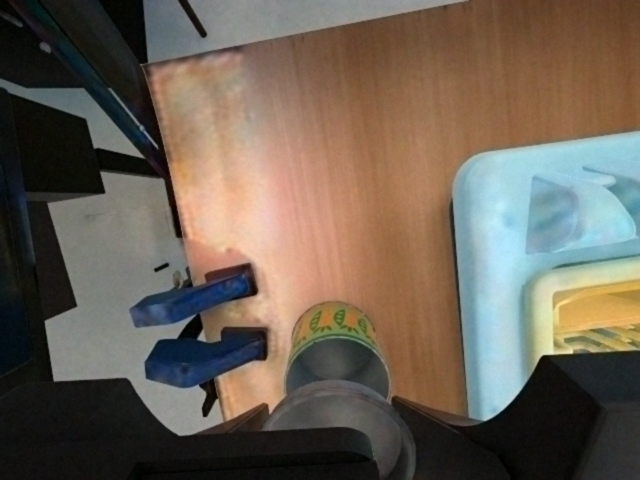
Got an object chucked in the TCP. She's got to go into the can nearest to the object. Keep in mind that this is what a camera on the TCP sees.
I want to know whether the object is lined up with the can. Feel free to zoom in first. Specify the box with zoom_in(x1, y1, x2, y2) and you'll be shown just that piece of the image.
zoom_in(170, 200, 450, 480)
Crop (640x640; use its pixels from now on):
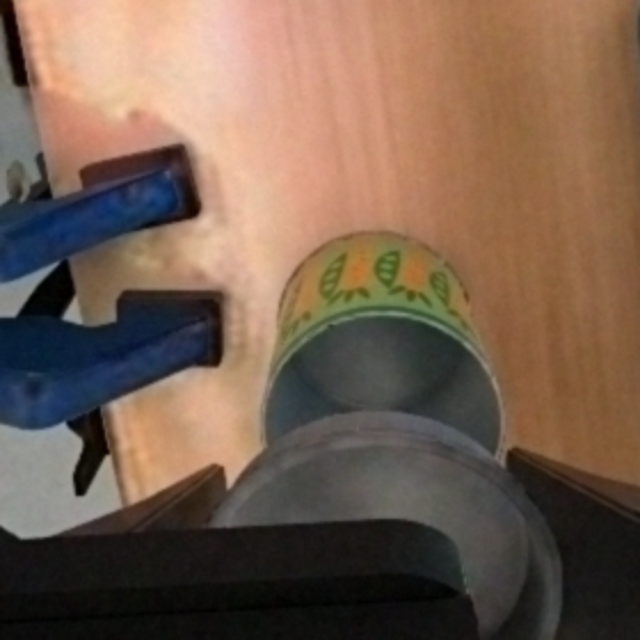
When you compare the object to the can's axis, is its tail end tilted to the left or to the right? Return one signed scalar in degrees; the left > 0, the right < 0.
-1
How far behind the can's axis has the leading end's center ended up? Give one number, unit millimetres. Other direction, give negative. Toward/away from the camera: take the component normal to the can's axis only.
-7.1
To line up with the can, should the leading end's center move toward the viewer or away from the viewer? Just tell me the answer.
away
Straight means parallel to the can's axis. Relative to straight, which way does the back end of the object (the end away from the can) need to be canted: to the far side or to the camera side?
Camera side
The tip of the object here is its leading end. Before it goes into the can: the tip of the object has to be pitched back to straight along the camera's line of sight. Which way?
Away from the lens
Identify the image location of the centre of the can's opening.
[382, 426]
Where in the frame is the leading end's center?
[373, 549]
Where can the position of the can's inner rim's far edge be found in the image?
[388, 532]
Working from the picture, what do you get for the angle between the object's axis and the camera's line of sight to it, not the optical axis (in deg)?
46°
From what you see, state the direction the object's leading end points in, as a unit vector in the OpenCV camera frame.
[-0.01, -0.19, 0.98]
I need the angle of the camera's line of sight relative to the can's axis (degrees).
36°
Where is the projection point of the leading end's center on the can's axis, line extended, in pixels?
[394, 582]
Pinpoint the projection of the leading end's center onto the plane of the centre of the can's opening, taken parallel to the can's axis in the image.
[366, 402]
